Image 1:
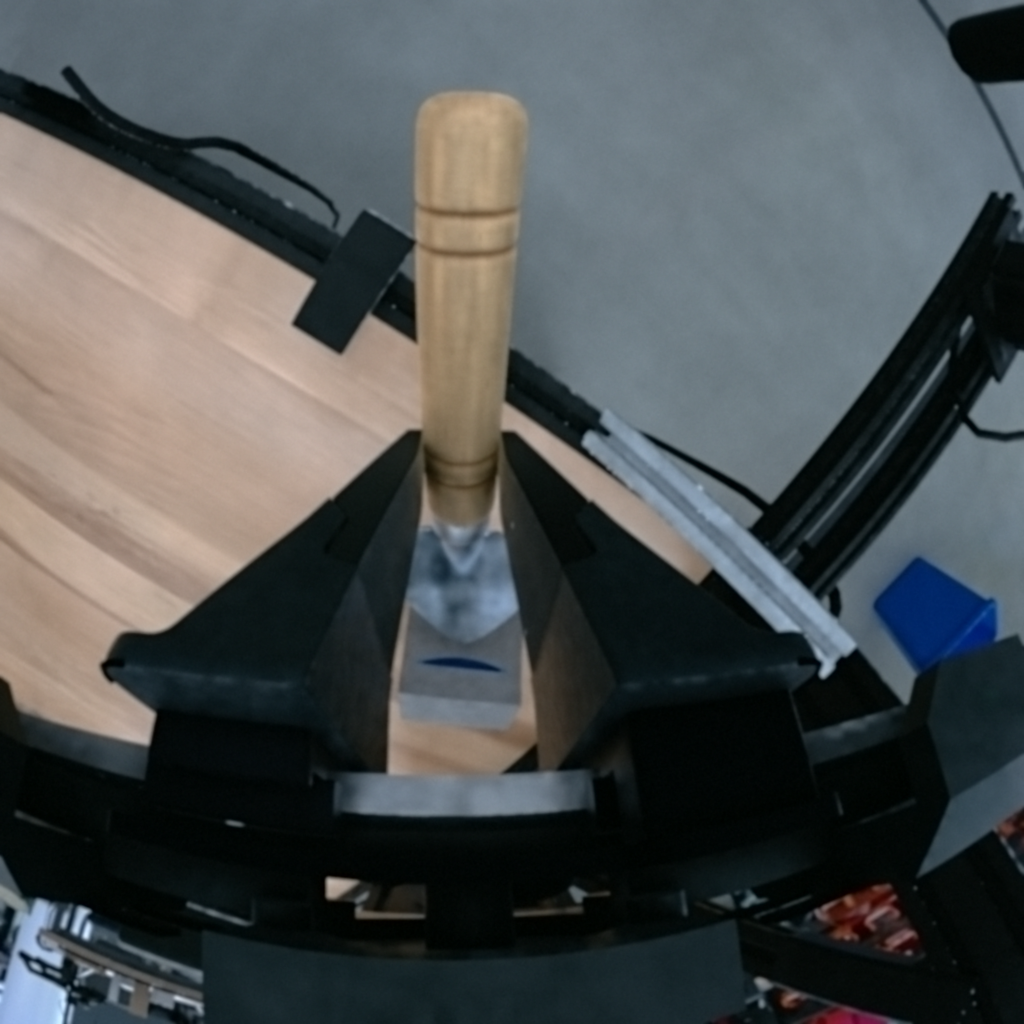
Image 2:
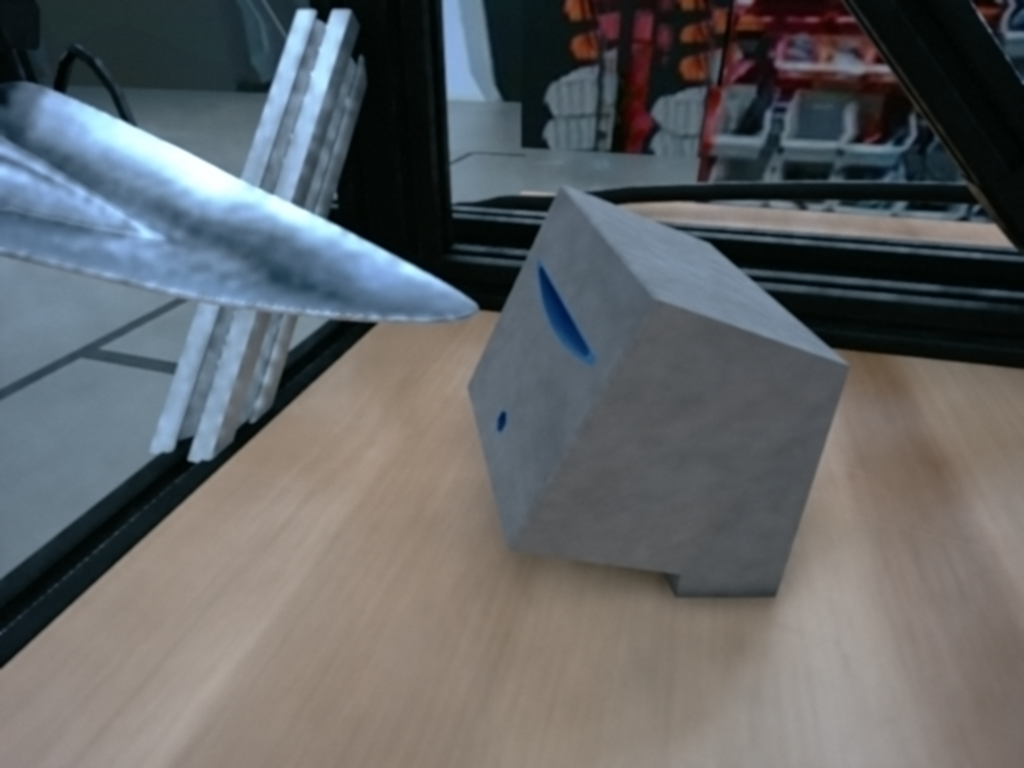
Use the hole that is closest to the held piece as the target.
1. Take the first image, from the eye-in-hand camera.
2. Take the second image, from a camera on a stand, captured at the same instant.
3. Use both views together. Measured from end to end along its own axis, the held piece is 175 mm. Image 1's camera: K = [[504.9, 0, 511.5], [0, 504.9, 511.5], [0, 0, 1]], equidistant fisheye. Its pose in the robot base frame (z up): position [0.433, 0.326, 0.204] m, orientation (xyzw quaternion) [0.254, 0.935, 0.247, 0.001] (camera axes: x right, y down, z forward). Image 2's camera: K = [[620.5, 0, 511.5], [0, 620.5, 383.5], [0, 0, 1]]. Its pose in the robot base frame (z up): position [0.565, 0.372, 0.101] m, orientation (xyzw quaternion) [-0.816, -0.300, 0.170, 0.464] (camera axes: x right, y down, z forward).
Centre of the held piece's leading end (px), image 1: (463, 642)
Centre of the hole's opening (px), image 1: (462, 663)
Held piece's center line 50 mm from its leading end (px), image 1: (462, 571)
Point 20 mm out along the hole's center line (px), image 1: (466, 643)
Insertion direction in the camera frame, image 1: [-0.17, 0.63, 0.75]
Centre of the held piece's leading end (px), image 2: (477, 308)
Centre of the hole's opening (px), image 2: (557, 313)
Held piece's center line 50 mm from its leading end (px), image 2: (139, 222)
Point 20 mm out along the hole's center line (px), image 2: (452, 281)
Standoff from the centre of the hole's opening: 14.3 mm
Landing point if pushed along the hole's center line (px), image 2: (551, 330)
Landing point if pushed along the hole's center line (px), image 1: (460, 656)
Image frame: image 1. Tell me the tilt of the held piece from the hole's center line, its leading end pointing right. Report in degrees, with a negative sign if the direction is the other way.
5
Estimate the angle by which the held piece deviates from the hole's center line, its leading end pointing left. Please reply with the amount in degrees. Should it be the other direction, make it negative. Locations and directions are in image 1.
-5
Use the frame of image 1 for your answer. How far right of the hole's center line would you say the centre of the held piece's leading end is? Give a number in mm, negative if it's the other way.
-1.3
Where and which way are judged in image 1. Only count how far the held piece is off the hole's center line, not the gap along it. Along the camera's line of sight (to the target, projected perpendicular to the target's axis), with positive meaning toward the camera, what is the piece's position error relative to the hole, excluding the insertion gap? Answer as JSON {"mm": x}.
{"mm": -2.8}
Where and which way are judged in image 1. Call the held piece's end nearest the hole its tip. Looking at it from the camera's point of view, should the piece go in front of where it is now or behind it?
front
